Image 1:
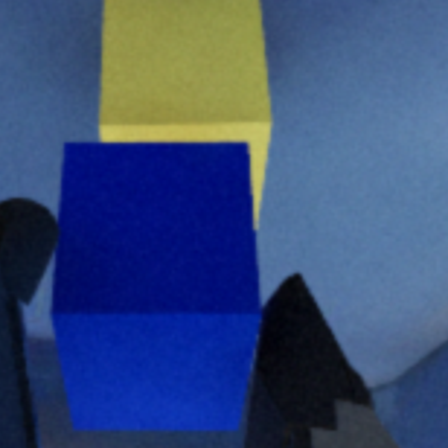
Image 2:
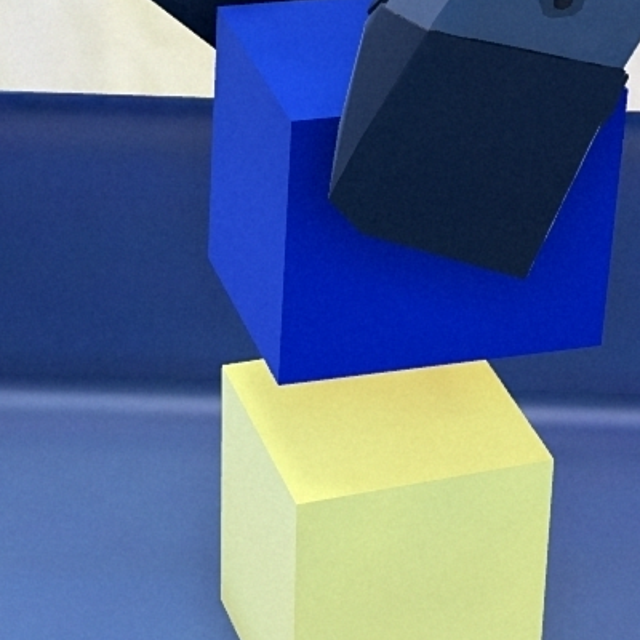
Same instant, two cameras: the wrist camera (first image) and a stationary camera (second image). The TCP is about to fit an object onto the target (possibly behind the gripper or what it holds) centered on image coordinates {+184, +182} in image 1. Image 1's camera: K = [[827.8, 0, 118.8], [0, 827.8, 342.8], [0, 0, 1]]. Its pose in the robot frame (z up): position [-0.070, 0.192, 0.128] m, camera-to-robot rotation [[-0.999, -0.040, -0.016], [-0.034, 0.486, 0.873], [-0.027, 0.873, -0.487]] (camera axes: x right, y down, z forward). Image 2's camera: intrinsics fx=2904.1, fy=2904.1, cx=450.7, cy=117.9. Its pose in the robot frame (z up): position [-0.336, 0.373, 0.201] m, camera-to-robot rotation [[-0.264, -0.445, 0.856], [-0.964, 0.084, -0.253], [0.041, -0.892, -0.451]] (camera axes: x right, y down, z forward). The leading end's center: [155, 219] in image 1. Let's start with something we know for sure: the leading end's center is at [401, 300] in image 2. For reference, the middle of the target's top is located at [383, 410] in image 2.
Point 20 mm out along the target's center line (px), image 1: [185, 278]
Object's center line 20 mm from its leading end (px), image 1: [155, 321]
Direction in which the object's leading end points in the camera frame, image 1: [0.03, -0.86, 0.51]
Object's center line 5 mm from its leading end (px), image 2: [404, 259]
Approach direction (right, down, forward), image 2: [-0.04, 0.89, 0.45]
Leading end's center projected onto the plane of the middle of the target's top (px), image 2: [398, 383]
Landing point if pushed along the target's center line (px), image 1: [156, 170]

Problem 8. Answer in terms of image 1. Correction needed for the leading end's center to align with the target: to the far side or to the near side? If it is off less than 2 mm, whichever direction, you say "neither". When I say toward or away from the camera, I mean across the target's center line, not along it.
Far side

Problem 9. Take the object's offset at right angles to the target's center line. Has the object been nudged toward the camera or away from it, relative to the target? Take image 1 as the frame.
Toward it

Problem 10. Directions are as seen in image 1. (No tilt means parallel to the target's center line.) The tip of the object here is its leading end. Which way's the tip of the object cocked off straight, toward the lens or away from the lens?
Away

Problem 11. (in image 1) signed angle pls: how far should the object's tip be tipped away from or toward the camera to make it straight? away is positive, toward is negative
-2°

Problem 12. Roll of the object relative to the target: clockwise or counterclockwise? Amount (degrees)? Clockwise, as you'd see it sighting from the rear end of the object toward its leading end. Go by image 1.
1° clockwise
